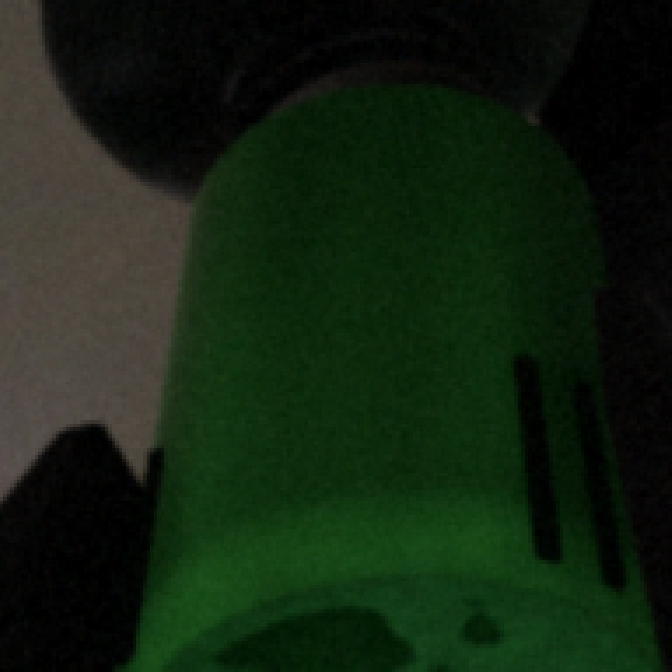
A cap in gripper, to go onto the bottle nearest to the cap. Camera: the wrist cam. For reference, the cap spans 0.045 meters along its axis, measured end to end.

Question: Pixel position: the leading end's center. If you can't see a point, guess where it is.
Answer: (393, 245)
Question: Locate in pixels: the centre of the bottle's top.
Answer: (376, 173)
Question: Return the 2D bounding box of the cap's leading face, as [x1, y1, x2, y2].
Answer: [186, 80, 595, 389]
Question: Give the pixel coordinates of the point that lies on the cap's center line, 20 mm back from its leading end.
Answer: (397, 424)
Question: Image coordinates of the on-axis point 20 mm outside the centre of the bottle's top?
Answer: (423, 339)
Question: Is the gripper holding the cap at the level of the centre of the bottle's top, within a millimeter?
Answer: no
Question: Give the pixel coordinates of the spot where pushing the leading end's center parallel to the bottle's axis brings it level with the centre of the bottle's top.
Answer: (376, 185)
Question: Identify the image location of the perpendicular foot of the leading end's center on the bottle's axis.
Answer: (393, 233)
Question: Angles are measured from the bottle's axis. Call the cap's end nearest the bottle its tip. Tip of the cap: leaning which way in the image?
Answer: Right
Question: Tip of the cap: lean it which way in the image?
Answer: Left
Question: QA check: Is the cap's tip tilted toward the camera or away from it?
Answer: The tip is tilted 5.6° away from the camera.
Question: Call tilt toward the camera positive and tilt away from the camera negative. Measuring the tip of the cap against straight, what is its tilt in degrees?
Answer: -5.6°
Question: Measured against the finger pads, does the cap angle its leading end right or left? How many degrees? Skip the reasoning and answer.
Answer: 0.5 deg right
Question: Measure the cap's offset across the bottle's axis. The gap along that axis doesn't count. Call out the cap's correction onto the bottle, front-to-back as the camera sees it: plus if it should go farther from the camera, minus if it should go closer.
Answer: -1 mm
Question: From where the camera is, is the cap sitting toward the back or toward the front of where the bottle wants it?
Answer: back
